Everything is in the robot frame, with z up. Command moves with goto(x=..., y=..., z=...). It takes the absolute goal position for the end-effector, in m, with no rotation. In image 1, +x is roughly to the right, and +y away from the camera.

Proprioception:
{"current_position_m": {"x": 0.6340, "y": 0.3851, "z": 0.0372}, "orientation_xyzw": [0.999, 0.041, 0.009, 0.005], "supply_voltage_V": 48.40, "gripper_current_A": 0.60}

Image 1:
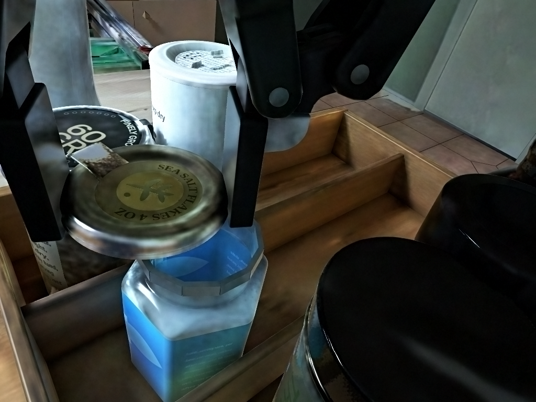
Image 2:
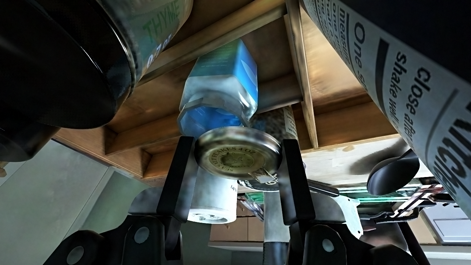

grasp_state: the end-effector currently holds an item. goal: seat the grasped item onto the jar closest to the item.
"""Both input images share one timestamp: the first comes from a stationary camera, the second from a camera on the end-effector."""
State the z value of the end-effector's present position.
0.0372
